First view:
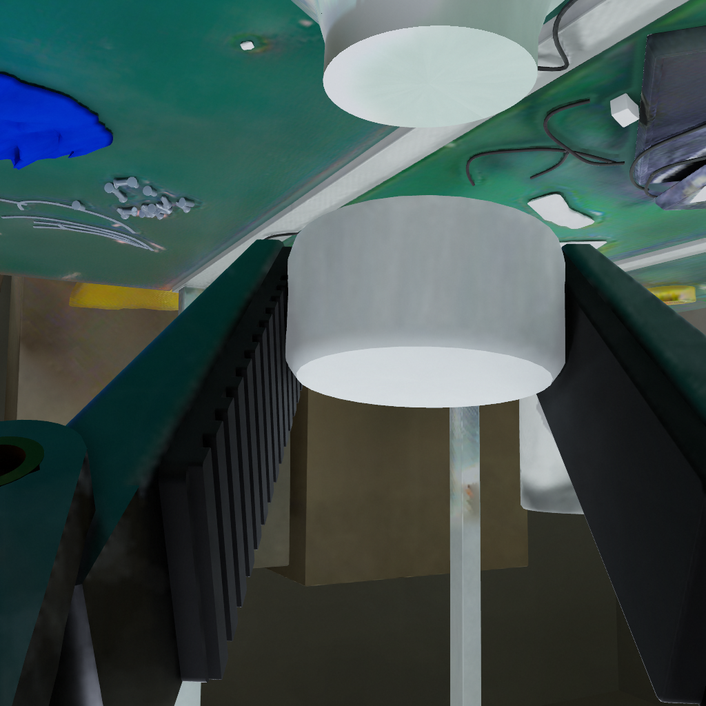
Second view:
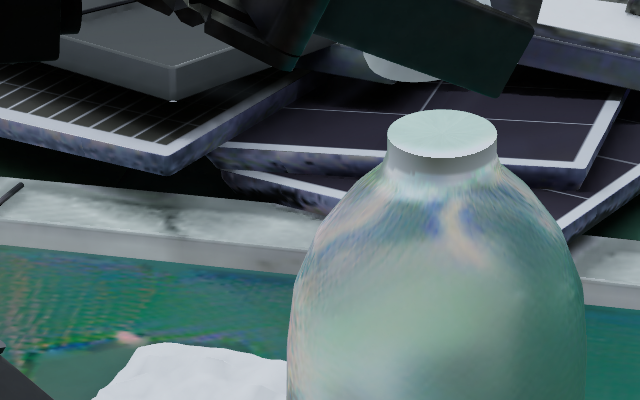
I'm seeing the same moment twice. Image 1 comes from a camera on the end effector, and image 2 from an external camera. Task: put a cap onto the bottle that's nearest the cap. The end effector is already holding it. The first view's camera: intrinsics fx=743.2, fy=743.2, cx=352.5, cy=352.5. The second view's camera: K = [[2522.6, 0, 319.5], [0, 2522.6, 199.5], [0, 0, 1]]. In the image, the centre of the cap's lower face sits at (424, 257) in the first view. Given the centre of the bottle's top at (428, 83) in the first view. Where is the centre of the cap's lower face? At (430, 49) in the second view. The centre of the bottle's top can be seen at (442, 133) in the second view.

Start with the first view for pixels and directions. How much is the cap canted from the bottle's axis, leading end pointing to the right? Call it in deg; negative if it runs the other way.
1
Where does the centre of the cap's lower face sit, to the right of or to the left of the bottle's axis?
Left
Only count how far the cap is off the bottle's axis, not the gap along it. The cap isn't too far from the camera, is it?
No, it isn't.
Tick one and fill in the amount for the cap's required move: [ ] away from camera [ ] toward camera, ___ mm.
Away from camera, 3.7 mm
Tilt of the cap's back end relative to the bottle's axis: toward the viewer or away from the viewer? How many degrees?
Toward, 9°
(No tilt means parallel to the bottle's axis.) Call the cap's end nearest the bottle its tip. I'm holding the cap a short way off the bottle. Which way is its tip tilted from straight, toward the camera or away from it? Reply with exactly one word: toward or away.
away
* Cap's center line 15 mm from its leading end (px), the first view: (422, 366)
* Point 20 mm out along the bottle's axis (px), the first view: (429, 221)
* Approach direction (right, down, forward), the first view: [0.01, -0.99, 0.11]
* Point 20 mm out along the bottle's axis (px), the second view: (442, 66)
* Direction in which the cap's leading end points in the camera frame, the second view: [0.17, 0.84, 0.52]
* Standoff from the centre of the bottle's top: 2.61 cm
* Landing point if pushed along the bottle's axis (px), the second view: (430, 136)
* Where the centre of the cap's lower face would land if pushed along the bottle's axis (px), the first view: (423, 71)
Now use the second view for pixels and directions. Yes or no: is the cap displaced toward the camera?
Yes
